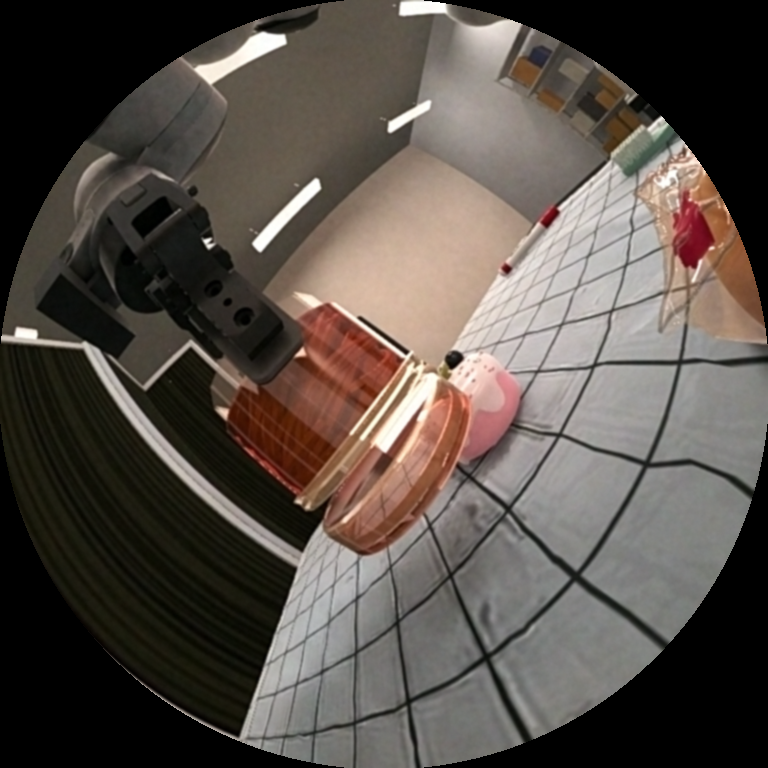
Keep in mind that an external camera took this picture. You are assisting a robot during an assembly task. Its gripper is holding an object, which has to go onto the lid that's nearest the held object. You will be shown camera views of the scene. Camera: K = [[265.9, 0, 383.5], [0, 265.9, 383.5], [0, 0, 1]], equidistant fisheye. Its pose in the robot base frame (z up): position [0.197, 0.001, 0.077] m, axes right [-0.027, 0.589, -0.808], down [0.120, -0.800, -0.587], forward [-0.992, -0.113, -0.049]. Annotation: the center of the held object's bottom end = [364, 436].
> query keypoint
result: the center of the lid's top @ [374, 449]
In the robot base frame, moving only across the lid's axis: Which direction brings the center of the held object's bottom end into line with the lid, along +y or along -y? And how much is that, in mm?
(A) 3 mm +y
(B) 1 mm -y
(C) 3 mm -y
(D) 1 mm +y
A
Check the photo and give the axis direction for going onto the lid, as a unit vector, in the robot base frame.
[0.00, 0.00, -1.00]
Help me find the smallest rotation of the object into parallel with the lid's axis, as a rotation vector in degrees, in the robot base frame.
[2, 1, 0]
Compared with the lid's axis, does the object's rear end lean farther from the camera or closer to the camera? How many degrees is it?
1° farther
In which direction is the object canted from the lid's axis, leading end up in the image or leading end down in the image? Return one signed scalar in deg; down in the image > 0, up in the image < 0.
3
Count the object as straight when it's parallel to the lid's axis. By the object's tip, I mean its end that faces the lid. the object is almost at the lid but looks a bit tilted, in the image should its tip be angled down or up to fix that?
its tip should be angled up.
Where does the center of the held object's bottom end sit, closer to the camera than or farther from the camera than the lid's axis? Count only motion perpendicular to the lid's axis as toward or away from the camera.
Farther
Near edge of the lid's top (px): [393, 463]
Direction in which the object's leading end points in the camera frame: [0.78, 0.62, 0.03]
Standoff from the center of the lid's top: 4 mm
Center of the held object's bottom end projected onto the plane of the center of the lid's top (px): [372, 441]
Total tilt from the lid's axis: 3°
